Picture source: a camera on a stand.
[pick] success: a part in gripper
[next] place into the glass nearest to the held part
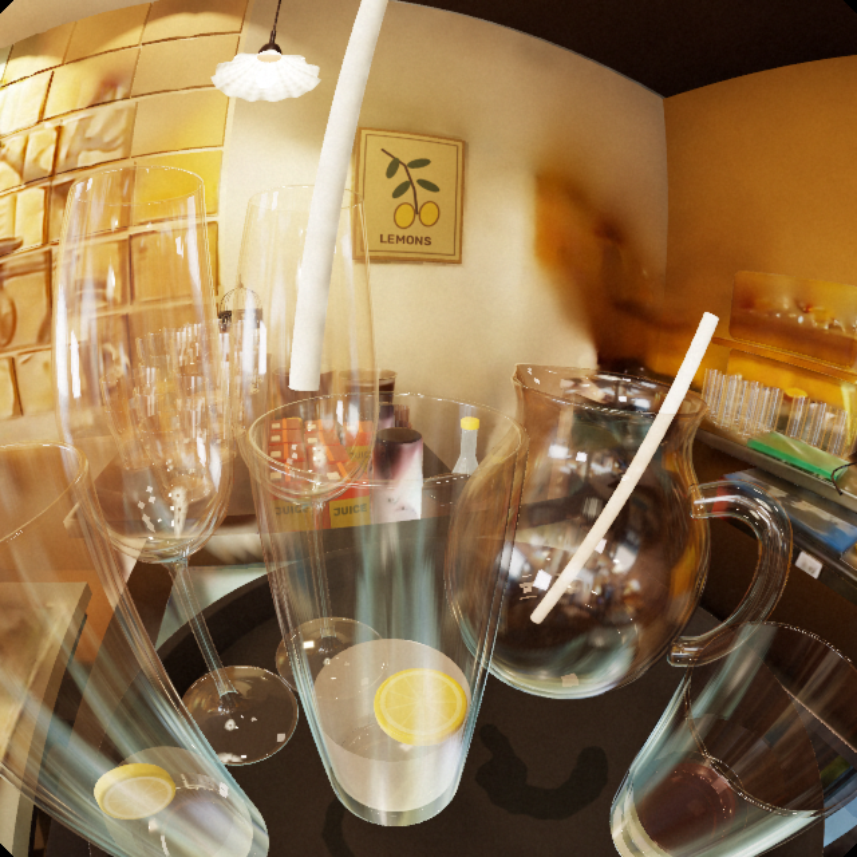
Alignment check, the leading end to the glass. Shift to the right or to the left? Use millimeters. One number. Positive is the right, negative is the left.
19.5
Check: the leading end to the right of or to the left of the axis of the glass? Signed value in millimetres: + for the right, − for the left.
-19.5
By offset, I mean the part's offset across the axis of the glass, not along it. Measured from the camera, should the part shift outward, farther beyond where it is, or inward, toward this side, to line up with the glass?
Inward
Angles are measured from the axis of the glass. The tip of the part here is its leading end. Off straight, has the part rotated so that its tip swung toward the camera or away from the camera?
Toward the camera
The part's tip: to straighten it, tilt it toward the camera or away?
Away, by 5°.
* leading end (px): (303, 388)
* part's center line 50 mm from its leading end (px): (327, 201)
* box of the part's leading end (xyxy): [288, 386, 318, 391]
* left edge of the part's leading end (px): (289, 387)
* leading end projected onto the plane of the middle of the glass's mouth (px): (304, 399)
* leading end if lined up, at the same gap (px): (387, 411)
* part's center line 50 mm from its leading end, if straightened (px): (303, 196)
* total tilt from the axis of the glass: 8 degrees
